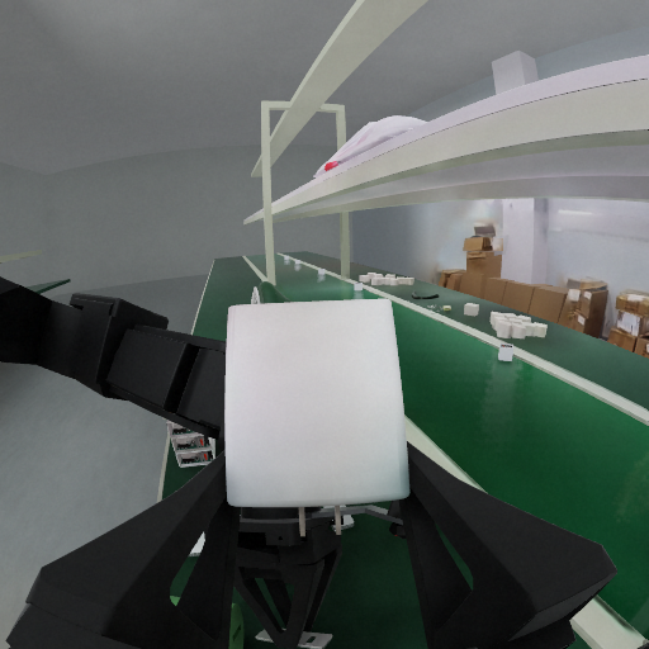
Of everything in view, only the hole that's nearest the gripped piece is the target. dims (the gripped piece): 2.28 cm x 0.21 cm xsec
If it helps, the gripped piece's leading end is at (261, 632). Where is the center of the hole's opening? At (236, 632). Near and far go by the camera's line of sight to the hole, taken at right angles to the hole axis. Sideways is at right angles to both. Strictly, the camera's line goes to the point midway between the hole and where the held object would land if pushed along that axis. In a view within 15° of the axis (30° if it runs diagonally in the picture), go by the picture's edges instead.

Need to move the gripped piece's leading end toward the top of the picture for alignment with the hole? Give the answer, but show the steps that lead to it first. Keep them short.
Leading end at (261, 632), hole at (236, 632)
Gap along the axis ≈ 17.9 mm
Pushed straight in, it lands at (238, 630)
Its miss has a component of 2.1 px toward the top of the picture
Scale that way ≈ 1.18 px/mm
Offset = 2.1 / 1.18 = 1.8 mm
Answer: no

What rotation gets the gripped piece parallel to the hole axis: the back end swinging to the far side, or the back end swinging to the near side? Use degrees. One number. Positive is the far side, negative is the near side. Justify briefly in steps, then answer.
If it were straight, the gripped piece would be seen about 80° from end-on
It's seen about 64° from end-on
Its back end leans 80 - 64 = 16° to the near side, so its leading end points to the far side
Answer: 16

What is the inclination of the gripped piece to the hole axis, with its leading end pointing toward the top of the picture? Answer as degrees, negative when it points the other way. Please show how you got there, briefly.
Leading end at (261, 632)
50 mm back along its center line: (327, 641)
If it were straight, that would be at (330, 630)
The difference has a component of 10.4 px toward the bottom of the picture
At about 1.22 px/mm, that's 10.4 / 1.22 = 8.5 mm
Its back end leans asin(8.5 / 50) = 10° that way, so its leading end points toward the top of the picture
Answer: 10

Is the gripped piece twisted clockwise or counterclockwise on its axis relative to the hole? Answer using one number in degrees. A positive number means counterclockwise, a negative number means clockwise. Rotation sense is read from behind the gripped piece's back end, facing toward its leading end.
1
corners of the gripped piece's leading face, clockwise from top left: (254, 636), (268, 626), (268, 628), (254, 638)
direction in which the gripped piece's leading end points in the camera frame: [-0.95, 0.17, 0.25]
